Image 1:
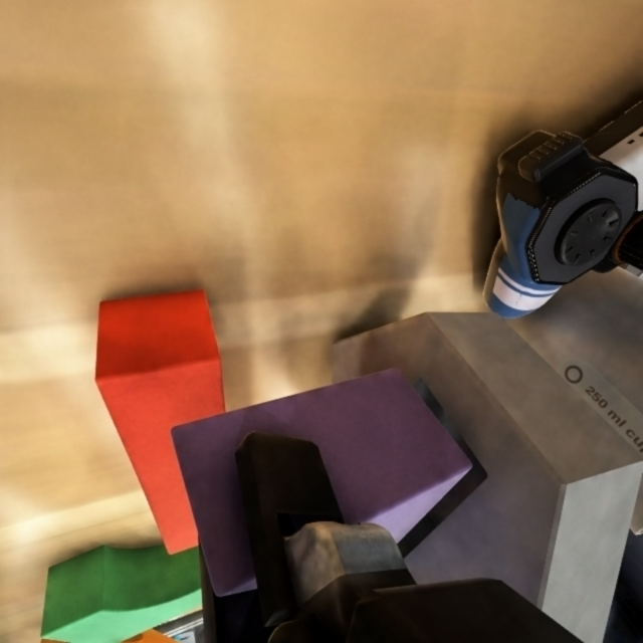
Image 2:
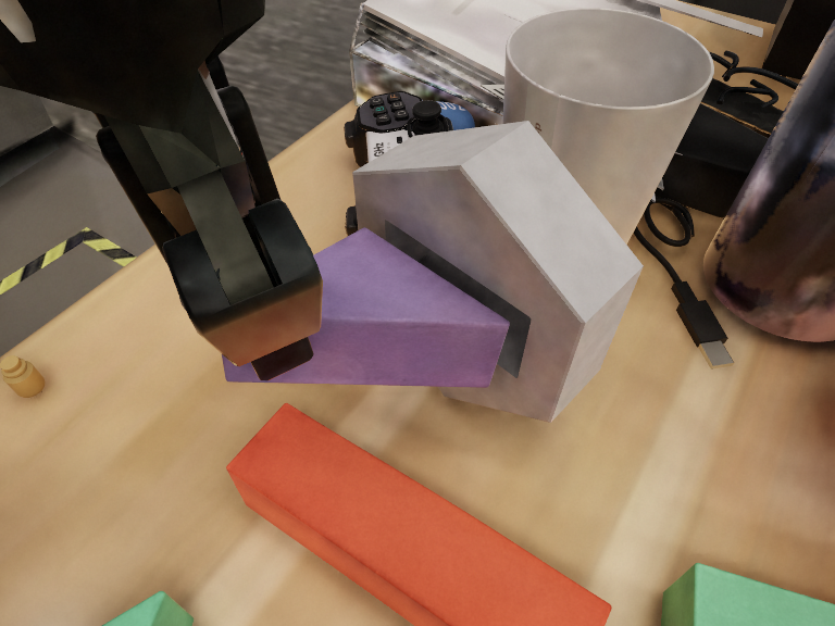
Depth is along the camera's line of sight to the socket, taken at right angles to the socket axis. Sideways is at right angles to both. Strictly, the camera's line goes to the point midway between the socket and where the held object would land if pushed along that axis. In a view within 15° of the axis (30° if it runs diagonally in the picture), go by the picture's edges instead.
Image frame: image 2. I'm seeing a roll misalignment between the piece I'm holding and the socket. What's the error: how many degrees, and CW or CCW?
1.7° CW
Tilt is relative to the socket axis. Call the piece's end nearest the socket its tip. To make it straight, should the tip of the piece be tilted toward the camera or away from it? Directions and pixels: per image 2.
The tip should be tilted 8.7° toward the camera.
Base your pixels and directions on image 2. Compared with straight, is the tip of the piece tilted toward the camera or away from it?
The tip is tilted 8.7° away from the camera.
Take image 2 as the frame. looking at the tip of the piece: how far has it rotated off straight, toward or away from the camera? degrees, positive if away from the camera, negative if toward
+8.7°
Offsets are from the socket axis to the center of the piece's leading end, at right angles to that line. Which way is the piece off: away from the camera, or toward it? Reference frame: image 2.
away
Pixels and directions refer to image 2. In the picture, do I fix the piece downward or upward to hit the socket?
Fix it downward in the picture.
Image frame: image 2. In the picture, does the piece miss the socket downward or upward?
It misses upward in the picture.
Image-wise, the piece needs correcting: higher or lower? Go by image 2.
Lower
